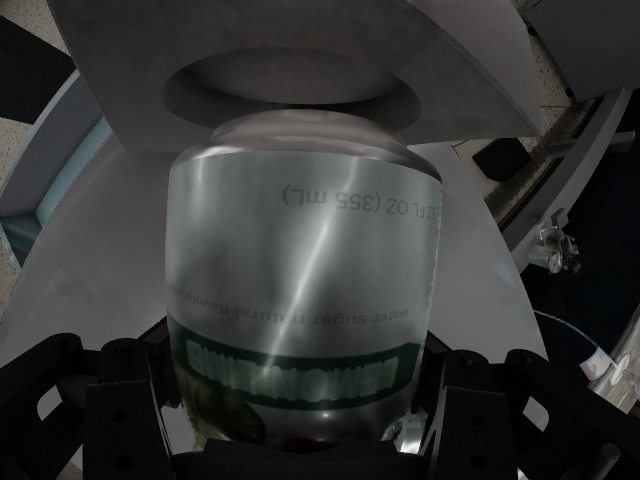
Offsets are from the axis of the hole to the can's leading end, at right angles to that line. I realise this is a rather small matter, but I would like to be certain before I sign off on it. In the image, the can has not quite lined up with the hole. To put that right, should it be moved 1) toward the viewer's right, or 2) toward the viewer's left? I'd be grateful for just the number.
2
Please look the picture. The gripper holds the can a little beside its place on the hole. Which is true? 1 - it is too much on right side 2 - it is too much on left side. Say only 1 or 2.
1
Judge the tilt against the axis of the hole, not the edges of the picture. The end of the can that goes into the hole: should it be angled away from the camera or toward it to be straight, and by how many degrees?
Toward the camera, 5°
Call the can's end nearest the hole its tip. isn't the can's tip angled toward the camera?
no
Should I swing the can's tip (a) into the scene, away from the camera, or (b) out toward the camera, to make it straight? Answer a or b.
b
